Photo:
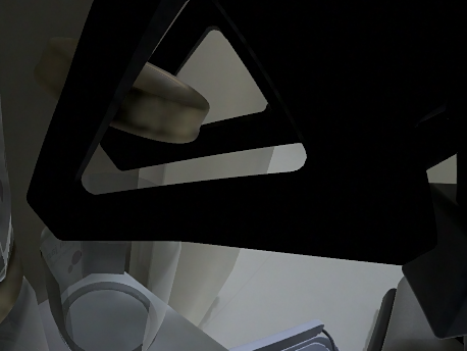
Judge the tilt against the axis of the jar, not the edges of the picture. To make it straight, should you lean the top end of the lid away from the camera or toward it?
away
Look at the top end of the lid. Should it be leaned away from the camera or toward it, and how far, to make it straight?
Away from the camera, 2 degrees
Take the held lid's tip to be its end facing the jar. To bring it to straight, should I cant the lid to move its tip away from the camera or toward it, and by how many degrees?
Tip toward the camera, 2°
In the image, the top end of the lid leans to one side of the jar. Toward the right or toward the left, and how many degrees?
Toward the right, 18°
